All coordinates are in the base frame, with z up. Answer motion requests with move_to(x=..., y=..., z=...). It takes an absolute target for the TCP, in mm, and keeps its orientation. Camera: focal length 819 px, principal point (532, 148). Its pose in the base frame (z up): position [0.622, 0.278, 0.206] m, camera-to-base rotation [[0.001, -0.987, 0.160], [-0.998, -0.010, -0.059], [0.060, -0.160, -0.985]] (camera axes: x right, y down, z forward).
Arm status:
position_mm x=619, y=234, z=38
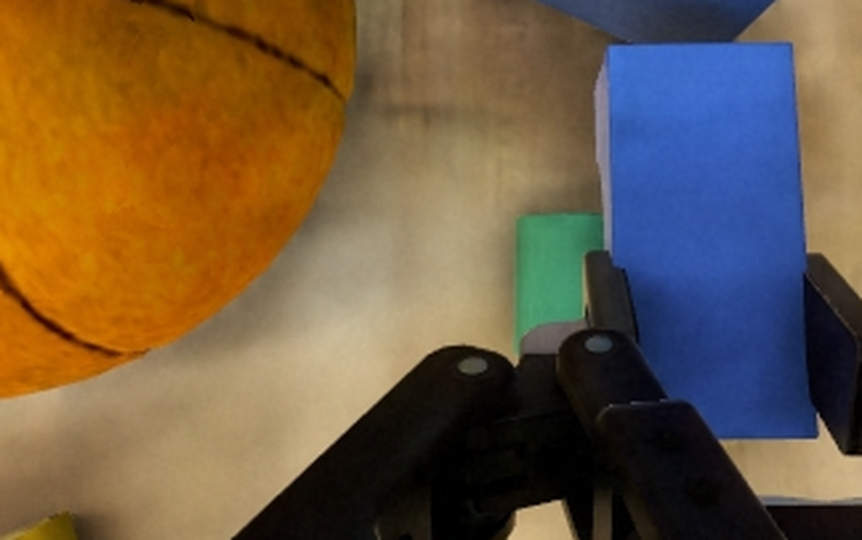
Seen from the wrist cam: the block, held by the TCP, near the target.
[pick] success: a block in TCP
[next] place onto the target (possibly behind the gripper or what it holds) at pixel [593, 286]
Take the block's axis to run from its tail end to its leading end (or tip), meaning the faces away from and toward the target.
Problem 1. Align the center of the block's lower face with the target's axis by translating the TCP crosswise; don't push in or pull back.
move_to(x=609, y=253, z=38)

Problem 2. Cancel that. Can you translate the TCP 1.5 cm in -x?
move_to(x=604, y=234, z=38)
